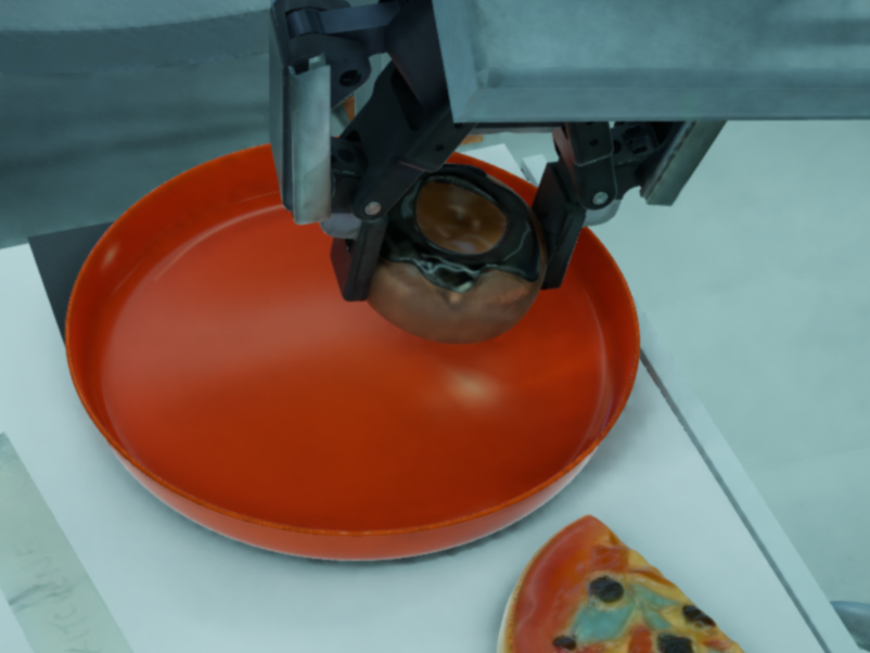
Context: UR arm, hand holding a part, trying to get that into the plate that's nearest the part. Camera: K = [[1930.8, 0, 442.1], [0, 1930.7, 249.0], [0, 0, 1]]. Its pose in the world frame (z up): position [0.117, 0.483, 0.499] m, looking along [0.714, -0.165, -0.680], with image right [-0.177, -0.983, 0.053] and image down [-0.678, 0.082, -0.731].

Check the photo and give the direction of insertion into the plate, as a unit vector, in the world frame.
[0.00, 0.00, -1.00]
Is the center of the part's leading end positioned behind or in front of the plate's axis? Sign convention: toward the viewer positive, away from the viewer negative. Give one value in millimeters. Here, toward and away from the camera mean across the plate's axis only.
1.4
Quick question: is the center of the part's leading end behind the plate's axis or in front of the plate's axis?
in front
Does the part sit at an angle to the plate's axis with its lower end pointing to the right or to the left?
left
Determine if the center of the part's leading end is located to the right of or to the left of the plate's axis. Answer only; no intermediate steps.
right
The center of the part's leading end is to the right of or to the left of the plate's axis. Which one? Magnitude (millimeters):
right, 26.5 mm
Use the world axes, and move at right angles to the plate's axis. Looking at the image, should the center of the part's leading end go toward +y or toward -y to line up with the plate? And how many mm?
+y, 25.7 mm
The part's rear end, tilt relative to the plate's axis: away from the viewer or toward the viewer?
toward
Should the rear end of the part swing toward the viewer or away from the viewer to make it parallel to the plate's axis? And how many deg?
away, 6°
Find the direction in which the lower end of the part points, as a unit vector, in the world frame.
[0.13, 0.16, -0.98]
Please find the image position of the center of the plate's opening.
(355, 317)
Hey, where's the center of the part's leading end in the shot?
(441, 273)
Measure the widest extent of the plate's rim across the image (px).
562 px
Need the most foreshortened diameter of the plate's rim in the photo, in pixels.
394 px
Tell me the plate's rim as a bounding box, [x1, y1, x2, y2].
[71, 139, 631, 536]
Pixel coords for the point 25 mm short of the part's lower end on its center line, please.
(460, 221)
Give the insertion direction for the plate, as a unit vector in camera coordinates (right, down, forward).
[-0.05, 0.73, 0.68]
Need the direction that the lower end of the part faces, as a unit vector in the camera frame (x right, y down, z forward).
[-0.23, 0.64, 0.73]
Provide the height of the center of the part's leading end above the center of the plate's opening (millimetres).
22.7 mm
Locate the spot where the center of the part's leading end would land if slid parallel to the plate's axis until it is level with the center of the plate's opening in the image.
(437, 324)
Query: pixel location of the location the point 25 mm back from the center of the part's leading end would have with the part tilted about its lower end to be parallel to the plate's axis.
(445, 214)
